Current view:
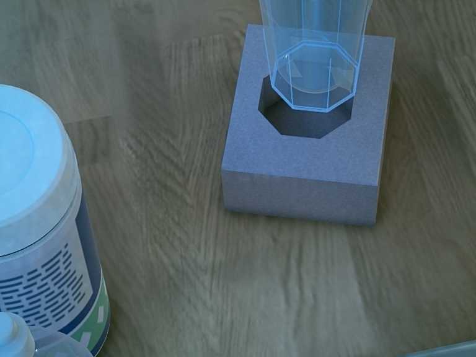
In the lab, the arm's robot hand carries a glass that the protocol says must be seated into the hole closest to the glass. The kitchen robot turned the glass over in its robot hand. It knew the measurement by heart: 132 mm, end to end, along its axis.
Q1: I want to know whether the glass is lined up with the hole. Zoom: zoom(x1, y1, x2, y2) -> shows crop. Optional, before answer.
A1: zoom(190, 0, 400, 210)
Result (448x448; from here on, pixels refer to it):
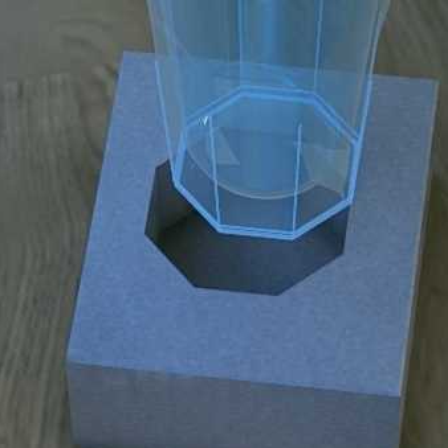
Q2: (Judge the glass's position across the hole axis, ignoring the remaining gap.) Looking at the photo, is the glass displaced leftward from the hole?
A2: No
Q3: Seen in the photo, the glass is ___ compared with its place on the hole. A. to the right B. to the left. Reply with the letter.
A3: A
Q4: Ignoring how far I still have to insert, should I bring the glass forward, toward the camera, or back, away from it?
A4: I should bring it forward.
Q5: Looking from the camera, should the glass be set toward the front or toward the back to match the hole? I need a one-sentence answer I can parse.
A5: It should be set toward the front.
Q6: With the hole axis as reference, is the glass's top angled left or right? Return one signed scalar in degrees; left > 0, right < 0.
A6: 0
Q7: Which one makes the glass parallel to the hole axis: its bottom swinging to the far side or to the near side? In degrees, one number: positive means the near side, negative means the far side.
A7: -1
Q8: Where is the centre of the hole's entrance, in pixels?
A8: [248, 210]
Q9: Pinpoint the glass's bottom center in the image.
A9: [267, 166]
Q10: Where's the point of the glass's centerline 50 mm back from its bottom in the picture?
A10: [268, 70]
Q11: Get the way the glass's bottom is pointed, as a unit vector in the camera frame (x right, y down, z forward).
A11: [0.03, 0.55, 0.83]
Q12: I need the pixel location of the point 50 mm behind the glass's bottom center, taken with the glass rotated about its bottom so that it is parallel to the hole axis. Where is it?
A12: [267, 71]
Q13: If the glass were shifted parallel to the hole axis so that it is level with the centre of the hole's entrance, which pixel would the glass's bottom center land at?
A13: [267, 172]
